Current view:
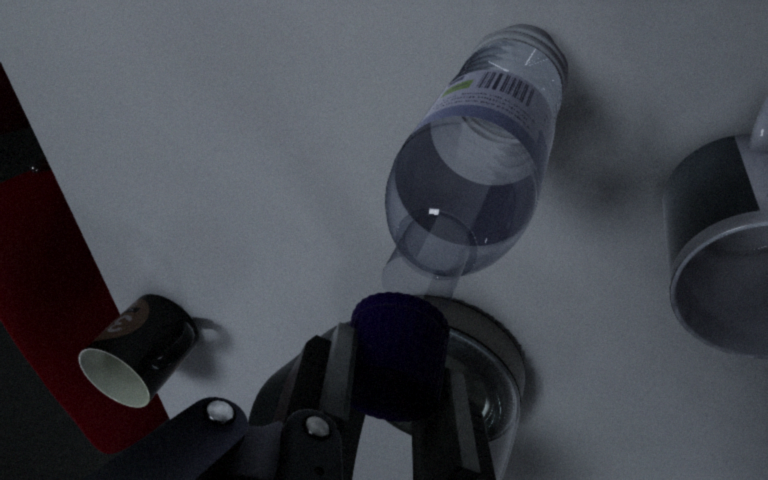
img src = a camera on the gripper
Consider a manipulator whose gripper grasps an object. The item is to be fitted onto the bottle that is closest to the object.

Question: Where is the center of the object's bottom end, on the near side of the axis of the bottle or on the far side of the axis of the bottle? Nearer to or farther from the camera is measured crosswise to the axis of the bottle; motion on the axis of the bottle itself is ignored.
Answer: near side

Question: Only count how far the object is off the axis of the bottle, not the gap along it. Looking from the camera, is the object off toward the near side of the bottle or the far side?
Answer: Near side

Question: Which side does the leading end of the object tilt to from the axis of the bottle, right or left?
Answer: left

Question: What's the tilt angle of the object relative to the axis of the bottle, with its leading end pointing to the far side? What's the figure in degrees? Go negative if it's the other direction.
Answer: -6

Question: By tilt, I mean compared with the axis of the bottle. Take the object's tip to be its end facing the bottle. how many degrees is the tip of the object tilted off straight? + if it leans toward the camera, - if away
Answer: +6°
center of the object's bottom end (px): (401, 322)
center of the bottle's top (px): (435, 246)
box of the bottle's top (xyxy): [394, 210, 477, 280]
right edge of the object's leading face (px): (448, 337)
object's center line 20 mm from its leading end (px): (388, 380)
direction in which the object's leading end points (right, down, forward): [0.20, -0.70, 0.69]
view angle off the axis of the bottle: 39°
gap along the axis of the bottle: 43 mm
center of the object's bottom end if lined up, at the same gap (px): (397, 326)
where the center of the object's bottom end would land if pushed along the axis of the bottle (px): (438, 243)
